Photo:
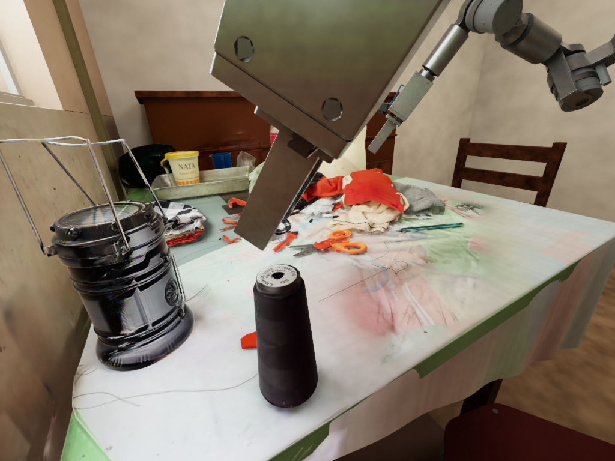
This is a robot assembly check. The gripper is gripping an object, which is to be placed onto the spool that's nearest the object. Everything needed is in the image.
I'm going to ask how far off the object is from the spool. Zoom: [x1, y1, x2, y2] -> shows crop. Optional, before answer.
[240, 210, 350, 320]
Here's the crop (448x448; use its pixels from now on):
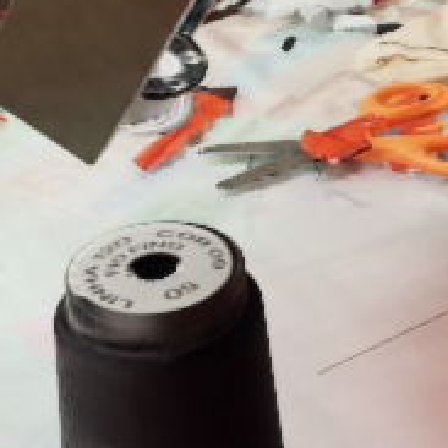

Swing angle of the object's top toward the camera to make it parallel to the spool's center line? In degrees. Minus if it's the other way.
-15.2

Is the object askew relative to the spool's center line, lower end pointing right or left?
left

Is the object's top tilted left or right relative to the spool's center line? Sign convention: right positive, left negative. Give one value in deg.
14.8

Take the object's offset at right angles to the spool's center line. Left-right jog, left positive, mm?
-1.1 mm

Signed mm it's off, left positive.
1.1 mm

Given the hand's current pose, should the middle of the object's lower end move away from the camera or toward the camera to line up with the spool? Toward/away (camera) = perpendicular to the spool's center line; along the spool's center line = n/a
toward

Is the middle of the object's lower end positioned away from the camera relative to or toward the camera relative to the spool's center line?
away
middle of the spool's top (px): (155, 267)
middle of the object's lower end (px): (132, 97)
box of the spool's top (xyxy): [64, 221, 245, 321]
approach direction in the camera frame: [0.03, 0.92, 0.40]
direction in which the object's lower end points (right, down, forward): [-0.26, 0.78, 0.57]
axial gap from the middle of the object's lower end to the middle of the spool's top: 29.6 mm
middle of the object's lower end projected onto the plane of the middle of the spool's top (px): (146, 244)
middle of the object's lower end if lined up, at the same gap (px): (141, 115)
